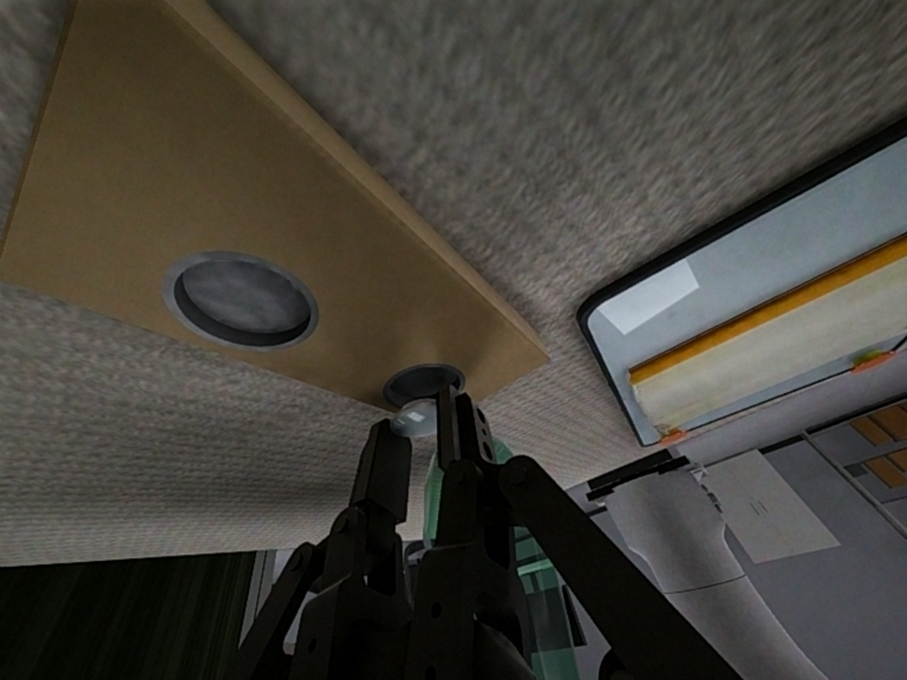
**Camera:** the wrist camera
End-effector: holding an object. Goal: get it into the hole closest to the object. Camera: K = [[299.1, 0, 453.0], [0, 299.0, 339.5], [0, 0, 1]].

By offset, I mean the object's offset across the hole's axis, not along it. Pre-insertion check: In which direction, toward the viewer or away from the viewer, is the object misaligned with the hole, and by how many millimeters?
Away from the viewer, 2.1 mm

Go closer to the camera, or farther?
Closer.

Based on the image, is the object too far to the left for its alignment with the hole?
Yes

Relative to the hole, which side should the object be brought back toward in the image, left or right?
Right

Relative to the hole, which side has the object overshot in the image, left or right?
Left
